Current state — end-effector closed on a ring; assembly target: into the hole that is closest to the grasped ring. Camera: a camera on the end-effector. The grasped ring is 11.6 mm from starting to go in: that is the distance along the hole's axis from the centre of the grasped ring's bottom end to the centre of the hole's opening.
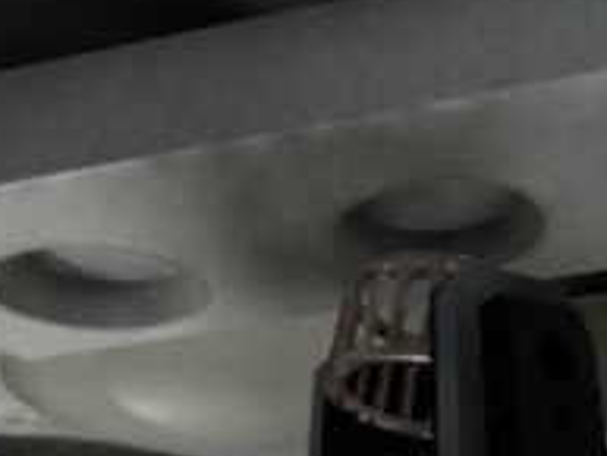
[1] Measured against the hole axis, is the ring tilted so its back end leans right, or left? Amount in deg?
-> 10.9° left

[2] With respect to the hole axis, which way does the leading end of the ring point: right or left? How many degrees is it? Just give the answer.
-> 10.9° right

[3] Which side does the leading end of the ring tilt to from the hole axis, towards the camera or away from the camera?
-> Away
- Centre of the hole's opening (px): (440, 235)
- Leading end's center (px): (442, 301)
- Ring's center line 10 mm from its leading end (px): (434, 356)
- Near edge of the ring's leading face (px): (440, 250)
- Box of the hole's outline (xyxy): [333, 180, 546, 279]
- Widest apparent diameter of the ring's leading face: 194 px
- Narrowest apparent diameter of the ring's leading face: 92 px
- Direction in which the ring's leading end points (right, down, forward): [0.12, -0.76, 0.64]
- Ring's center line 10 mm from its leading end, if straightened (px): (445, 358)
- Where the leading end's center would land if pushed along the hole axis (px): (437, 240)
